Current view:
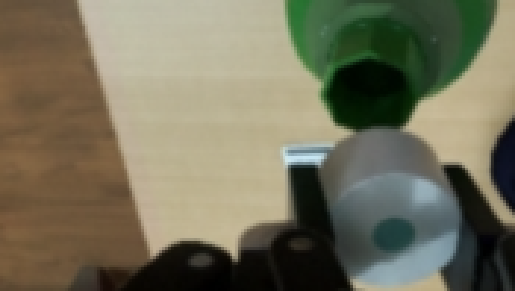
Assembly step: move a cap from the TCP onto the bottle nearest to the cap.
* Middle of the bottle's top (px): [369, 95]
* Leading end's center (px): [377, 181]
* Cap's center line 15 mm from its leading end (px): [388, 219]
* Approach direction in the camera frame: [0.26, -0.52, 0.81]
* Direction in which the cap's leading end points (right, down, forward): [0.02, -0.46, 0.89]
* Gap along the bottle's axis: 15.8 mm
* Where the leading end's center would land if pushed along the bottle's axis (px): [383, 143]
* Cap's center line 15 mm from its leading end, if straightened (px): [371, 222]
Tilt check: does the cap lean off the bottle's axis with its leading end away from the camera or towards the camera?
Away
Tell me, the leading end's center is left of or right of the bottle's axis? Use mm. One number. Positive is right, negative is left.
5.4
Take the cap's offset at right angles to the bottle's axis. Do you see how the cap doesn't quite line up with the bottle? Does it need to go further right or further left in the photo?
It needs to go further left.
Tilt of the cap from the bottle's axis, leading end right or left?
Left
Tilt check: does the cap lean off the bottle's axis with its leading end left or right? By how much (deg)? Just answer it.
13.3 degrees left
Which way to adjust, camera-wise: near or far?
Near.
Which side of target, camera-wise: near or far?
Far.
